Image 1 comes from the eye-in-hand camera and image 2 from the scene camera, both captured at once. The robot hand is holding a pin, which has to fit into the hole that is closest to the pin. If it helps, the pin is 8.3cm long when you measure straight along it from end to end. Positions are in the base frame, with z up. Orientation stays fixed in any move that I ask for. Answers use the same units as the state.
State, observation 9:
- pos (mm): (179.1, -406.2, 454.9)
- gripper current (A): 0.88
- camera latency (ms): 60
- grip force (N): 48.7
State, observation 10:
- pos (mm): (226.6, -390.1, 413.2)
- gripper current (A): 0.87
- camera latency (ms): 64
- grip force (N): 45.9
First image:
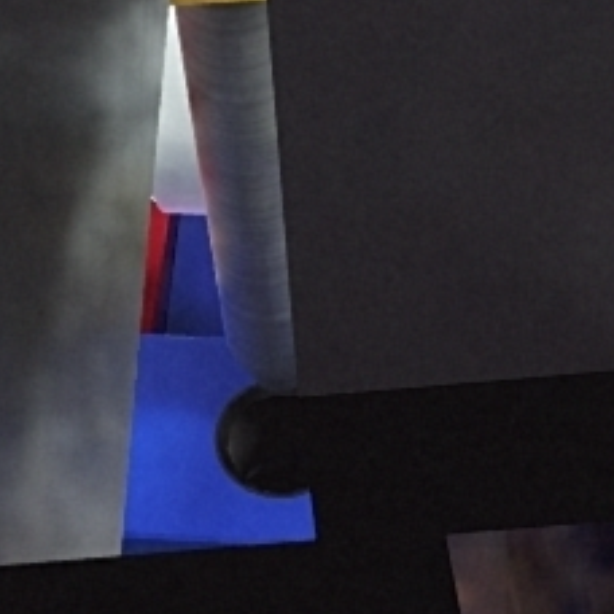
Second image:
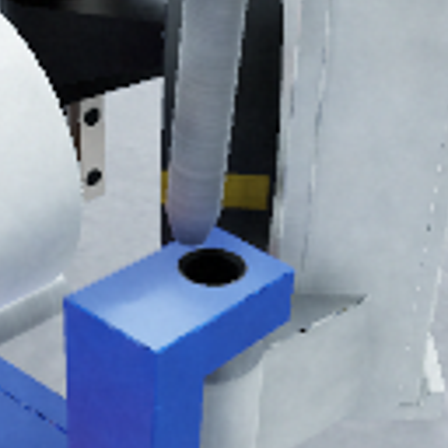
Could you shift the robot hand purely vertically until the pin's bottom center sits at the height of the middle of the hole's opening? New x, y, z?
(226.6, -390.1, 410.5)
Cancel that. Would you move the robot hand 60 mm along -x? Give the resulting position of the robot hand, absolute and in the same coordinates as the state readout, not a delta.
(166.6, -390.1, 413.2)
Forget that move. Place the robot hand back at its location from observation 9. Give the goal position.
(179.1, -406.2, 454.9)
